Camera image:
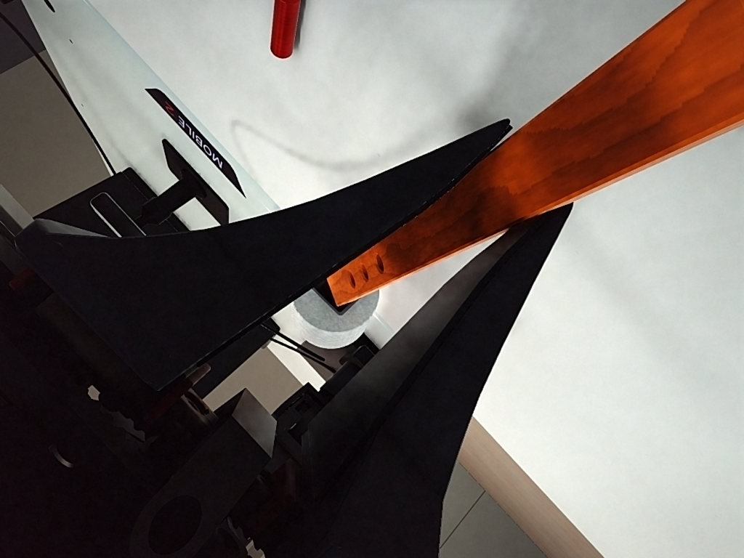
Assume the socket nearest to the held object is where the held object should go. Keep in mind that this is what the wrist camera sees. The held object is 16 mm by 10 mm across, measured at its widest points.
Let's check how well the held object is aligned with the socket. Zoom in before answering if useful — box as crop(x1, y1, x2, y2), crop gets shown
crop(290, 200, 430, 340)
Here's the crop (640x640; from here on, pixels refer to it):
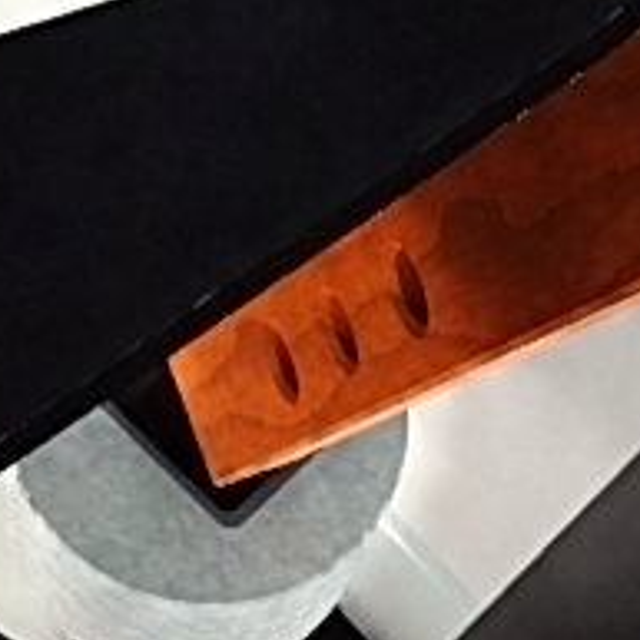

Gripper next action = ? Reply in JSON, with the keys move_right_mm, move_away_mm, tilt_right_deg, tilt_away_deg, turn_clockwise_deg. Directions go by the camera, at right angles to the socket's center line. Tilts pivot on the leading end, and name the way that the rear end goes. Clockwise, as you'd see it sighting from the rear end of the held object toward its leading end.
{"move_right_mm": -2.2, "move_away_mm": 2.0, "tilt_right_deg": -10, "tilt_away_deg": 9, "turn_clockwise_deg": -23}
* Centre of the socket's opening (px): (209, 410)
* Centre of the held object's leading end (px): (230, 407)
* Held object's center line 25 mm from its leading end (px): (284, 375)
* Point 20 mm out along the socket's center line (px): (223, 351)
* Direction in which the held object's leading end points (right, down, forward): [-0.28, 0.15, 0.95]
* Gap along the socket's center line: 8.3 mm
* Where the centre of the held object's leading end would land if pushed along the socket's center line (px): (223, 430)
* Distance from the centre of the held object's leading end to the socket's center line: 3.0 mm
